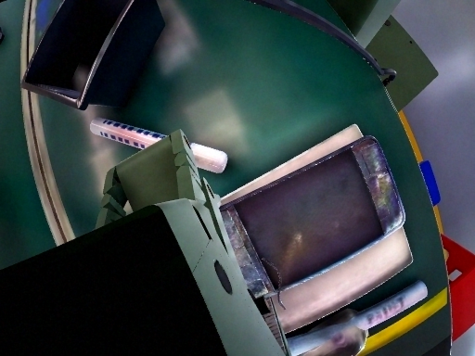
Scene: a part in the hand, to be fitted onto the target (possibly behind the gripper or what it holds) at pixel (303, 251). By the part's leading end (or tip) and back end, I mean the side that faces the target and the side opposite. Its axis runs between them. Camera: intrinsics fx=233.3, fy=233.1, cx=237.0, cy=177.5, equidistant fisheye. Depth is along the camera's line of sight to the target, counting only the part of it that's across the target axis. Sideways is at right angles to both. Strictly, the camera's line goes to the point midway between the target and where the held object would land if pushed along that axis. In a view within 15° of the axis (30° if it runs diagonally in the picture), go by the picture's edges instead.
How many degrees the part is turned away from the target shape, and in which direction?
3° clockwise
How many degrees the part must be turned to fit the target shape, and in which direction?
3° counterclockwise
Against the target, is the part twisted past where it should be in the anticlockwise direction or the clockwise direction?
clockwise
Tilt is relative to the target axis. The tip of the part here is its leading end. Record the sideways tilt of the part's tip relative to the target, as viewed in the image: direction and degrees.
Left, 3°
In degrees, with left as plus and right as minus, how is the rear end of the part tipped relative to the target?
-3°
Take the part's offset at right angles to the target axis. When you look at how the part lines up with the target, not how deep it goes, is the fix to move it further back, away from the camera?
Yes
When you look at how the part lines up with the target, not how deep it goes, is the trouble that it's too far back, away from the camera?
No
